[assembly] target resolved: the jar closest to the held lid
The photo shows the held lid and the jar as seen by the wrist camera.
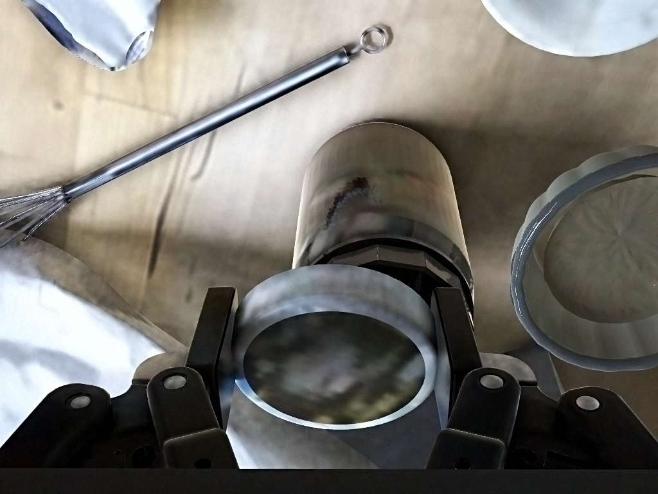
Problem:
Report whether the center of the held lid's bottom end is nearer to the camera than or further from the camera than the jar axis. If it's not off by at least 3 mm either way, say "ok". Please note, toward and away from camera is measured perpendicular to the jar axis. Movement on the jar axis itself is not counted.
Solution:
nearer
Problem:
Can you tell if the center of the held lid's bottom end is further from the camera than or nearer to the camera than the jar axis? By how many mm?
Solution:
nearer, 4.7 mm
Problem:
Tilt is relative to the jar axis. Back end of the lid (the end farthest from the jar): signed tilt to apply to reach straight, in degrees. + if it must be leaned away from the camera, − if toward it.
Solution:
-12°
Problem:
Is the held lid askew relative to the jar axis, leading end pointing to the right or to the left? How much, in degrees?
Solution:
right, 1 deg
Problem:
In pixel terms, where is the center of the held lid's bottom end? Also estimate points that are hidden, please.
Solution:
[334, 335]
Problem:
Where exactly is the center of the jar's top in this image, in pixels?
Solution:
[384, 335]
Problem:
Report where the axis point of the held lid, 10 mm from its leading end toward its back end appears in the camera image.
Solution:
[333, 366]
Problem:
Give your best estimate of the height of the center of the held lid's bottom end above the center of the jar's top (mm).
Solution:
6.4 mm
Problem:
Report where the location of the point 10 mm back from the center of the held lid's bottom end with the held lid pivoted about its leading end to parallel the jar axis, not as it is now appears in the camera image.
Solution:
[333, 360]
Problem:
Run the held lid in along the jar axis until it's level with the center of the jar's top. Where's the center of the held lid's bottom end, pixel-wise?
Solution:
[335, 321]
